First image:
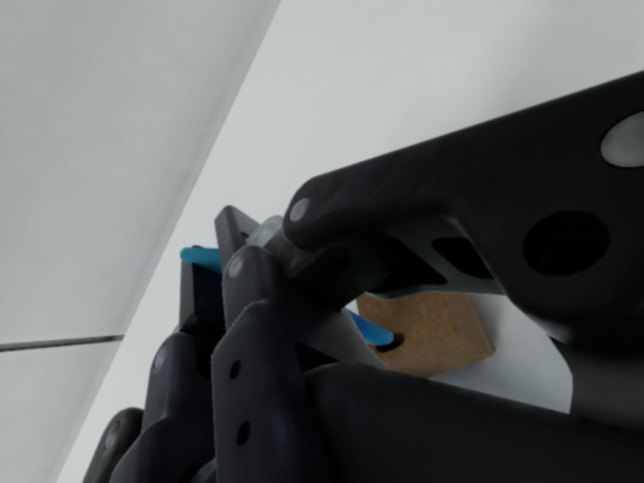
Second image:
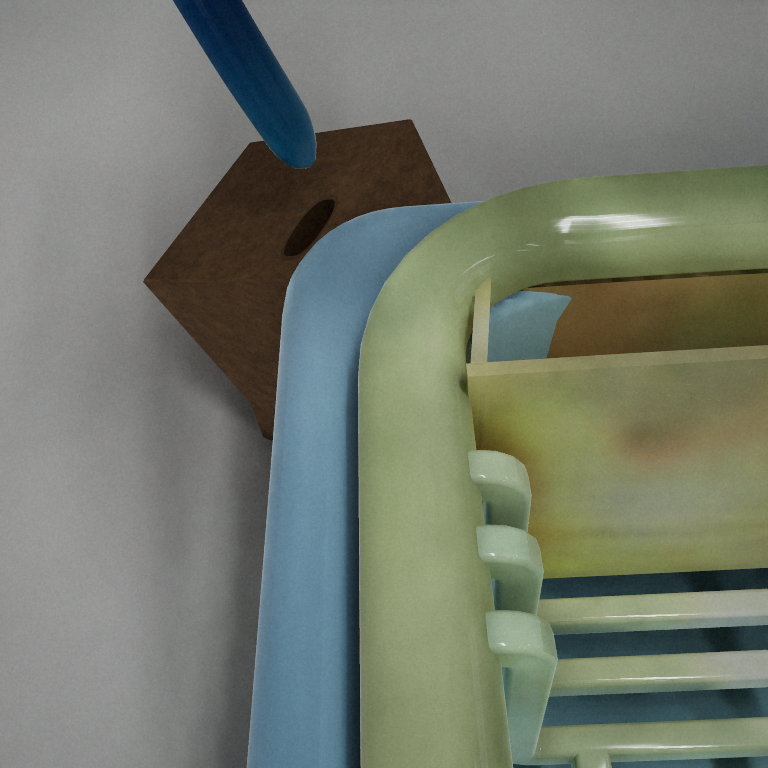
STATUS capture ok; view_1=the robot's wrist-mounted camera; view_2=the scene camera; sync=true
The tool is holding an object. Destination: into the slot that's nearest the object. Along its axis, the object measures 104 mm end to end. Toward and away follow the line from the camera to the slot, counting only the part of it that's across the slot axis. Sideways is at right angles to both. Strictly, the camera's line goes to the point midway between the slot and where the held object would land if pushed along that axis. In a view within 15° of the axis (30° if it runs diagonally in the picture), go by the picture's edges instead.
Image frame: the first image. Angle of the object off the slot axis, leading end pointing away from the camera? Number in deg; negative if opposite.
0
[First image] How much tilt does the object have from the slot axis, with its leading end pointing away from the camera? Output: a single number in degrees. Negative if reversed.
0
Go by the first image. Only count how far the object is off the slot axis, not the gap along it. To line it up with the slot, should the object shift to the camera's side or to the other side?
the other side
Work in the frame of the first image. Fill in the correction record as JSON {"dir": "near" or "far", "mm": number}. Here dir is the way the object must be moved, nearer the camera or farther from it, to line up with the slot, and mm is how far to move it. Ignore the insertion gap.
{"dir": "far", "mm": 6.5}
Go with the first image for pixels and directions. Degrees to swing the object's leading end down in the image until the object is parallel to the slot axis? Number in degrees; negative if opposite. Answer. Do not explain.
0
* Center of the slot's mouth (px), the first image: (389,342)
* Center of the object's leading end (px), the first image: (388,341)
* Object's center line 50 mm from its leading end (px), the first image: (317,307)
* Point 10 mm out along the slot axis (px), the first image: (378,337)
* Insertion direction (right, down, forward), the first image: [0.63, 0.43, 0.65]
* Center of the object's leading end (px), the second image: (309,163)
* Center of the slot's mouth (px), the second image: (309,227)
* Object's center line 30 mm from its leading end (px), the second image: (216,12)
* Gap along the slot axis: 11.1 mm
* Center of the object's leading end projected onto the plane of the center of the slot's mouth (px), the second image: (337,209)
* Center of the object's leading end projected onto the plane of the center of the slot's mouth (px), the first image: (400,347)
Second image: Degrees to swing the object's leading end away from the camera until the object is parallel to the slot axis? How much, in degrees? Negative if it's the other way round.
0
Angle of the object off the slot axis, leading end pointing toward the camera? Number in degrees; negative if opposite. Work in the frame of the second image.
0
